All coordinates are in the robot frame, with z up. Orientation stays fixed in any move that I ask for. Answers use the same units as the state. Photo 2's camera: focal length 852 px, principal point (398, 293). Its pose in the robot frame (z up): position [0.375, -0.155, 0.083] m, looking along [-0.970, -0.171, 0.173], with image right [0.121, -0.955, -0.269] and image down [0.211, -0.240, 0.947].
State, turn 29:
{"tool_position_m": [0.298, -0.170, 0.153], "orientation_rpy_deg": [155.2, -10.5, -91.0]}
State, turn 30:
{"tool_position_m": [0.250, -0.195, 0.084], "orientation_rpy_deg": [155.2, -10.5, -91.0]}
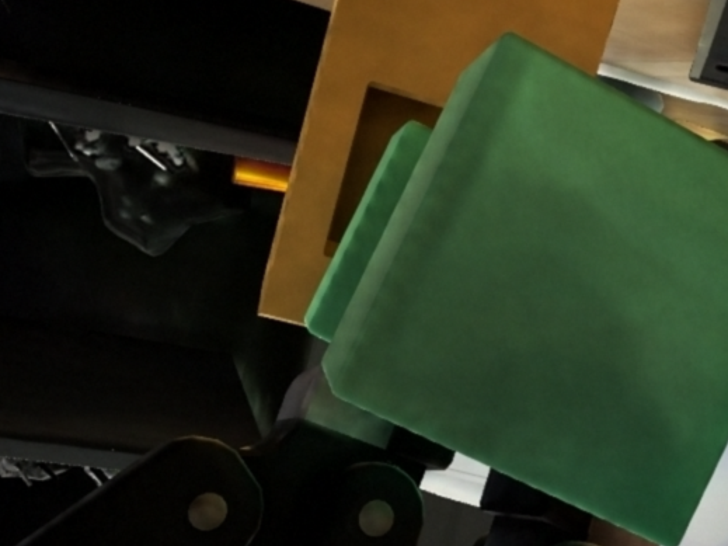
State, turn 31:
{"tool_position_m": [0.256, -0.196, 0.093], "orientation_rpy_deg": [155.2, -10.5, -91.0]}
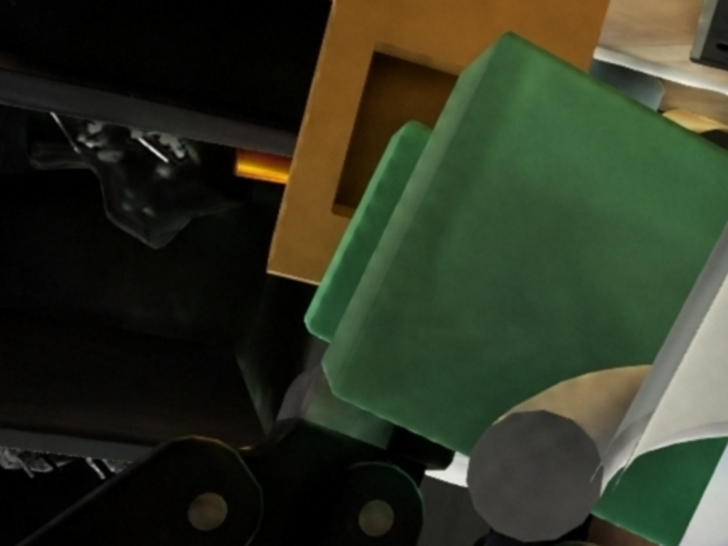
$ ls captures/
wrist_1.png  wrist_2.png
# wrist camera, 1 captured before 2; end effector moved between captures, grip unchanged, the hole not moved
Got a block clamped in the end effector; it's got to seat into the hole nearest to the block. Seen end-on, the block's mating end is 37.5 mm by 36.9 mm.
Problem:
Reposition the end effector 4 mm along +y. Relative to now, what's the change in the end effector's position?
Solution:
[0.000, 0.004, 0.000]

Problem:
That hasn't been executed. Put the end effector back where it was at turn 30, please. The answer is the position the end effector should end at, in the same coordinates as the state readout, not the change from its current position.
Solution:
[0.250, -0.195, 0.084]
